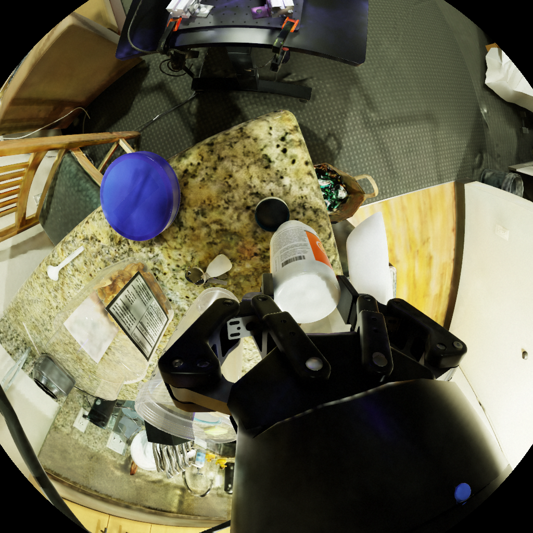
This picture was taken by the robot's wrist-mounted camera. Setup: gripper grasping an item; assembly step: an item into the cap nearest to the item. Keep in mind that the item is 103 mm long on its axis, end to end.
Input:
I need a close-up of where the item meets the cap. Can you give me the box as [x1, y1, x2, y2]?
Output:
[220, 170, 370, 320]
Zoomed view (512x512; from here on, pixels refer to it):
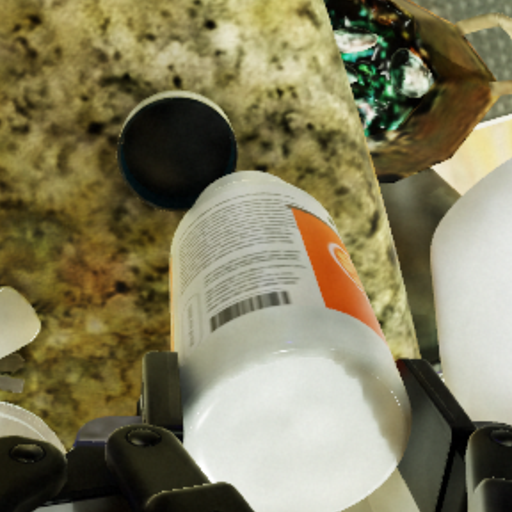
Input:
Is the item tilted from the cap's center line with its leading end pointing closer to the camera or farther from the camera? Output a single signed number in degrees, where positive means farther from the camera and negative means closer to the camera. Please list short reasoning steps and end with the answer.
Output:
If it were straight, the item would be seen about 21° from end-on
It's seen about 27° from end-on
Its rear end leans 27 - 21 = 6° farther from the camera, so its leading end points closer to the camera
=> -6
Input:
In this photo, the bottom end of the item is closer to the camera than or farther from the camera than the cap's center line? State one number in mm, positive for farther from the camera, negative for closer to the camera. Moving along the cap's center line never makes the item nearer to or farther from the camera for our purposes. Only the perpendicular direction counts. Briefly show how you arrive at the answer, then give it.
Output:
Leading end at (247, 224), cap at (177, 156)
Gap along the axis ≈ 15.8 mm
Pushed straight in, it lands at (243, 207)
Its miss has a component of 61.6 px farther from the camera
Scale that way ≈ 2.86 px/mm
Offset = 61.6 / 2.86 = 21.5 mm
=> 21.5
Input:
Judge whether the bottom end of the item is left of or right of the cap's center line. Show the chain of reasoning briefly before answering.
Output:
Leading end at (247, 224), cap at (177, 156)
Gap along the axis ≈ 15.8 mm
Pushed straight in, it lands at (243, 207)
Its miss has a component of 57.0 px right
Scale that way ≈ 3.01 px/mm
Offset = 57.0 / 3.01 = 18.9 mm
=> Right
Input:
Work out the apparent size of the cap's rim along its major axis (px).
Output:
114 px
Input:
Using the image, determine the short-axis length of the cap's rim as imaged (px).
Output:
108 px
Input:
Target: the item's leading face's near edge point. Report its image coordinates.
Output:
(240, 171)
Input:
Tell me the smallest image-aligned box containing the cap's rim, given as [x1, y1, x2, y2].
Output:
[120, 100, 234, 209]
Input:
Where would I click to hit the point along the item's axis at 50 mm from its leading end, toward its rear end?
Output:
(267, 307)
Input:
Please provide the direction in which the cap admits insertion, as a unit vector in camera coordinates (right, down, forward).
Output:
[0.02, -0.48, 0.88]
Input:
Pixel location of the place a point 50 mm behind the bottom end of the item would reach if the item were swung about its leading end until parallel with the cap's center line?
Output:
(265, 292)
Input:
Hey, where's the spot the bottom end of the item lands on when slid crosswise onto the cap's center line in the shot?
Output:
(177, 169)
